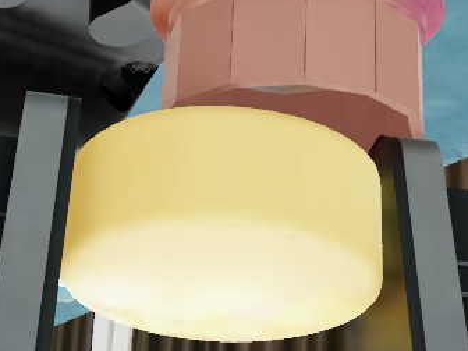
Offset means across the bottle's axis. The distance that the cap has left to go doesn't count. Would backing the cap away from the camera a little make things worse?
Yes
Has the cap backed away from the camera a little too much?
Yes
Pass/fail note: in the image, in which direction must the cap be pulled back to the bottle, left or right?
Right
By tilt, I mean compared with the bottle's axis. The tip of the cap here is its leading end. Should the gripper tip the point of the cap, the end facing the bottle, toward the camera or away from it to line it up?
Toward the camera
